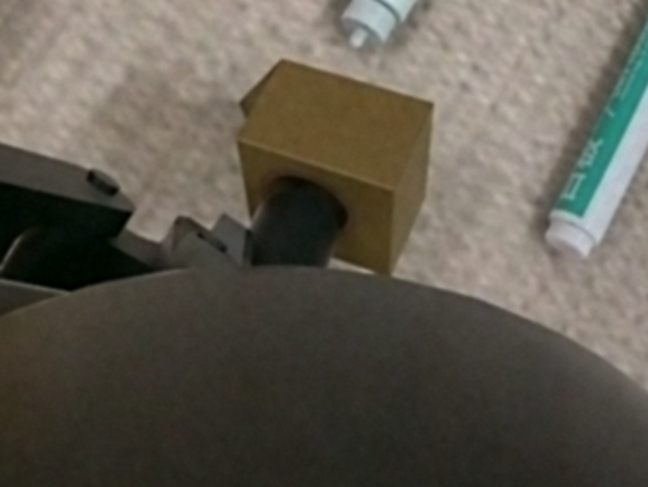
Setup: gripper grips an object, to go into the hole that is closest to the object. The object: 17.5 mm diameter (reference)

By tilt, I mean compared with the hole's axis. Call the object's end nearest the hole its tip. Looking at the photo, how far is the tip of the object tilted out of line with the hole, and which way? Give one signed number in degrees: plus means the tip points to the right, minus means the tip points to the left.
-3°
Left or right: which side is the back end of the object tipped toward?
Right
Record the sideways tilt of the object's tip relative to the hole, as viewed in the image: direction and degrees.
Left, 3°
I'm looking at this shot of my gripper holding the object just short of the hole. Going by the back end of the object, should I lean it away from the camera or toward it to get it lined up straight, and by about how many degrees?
Away from the camera, 27°
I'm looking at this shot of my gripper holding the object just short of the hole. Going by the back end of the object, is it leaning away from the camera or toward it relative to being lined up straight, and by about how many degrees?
Toward the camera, 27°
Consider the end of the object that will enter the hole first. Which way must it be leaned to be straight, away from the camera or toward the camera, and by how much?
Toward the camera, 27°
